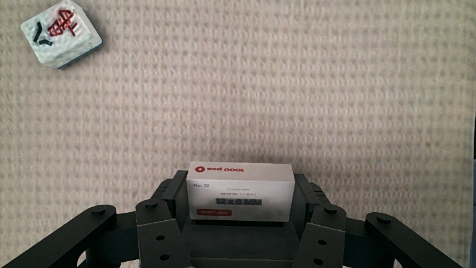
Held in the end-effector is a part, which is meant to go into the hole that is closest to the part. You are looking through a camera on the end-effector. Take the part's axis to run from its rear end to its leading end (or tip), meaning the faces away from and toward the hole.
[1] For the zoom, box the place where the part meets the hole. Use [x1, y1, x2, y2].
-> [110, 48, 330, 268]
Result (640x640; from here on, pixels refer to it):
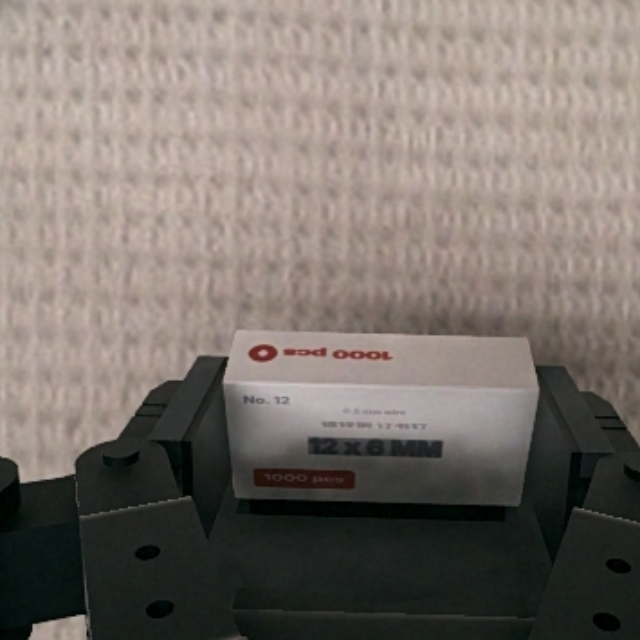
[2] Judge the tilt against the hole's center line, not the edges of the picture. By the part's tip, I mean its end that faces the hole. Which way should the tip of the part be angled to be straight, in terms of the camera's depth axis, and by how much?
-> Toward the camera, 16°
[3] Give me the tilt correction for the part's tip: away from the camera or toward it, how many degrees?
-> Toward the camera, 16°
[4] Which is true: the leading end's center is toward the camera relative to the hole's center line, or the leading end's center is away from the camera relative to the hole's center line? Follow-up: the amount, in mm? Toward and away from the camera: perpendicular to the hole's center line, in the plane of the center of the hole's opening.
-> Toward, 4 mm
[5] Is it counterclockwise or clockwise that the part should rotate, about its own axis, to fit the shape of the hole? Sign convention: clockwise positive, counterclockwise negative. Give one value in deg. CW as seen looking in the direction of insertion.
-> 0
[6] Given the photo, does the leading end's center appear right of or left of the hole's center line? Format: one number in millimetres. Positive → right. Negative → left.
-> 0
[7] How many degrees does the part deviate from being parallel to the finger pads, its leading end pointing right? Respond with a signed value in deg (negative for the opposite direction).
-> 0
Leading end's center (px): (377, 473)
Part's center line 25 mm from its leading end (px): (380, 379)
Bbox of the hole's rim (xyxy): [235, 469, 520, 522]
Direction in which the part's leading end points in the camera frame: [-0.02, 0.85, 0.53]
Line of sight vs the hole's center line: 57 degrees
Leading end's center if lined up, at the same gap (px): (378, 464)
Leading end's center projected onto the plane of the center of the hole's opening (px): (376, 504)
